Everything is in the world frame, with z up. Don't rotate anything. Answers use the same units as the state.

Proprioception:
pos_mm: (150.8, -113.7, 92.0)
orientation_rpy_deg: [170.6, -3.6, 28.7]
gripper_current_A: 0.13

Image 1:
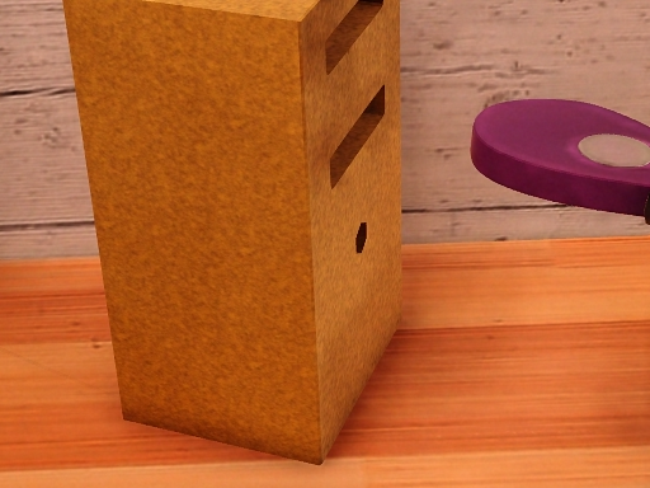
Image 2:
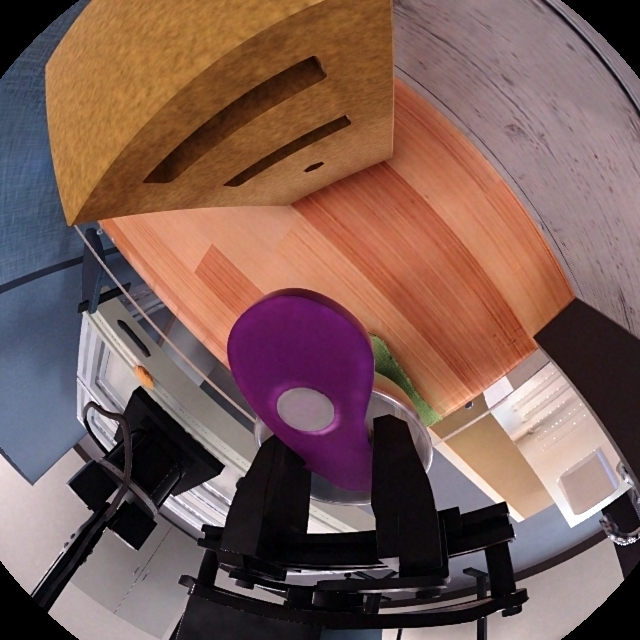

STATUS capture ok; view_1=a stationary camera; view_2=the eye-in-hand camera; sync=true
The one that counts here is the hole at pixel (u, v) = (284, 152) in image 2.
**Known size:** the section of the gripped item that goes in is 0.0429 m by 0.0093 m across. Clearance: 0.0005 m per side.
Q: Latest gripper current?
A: 0.13 A
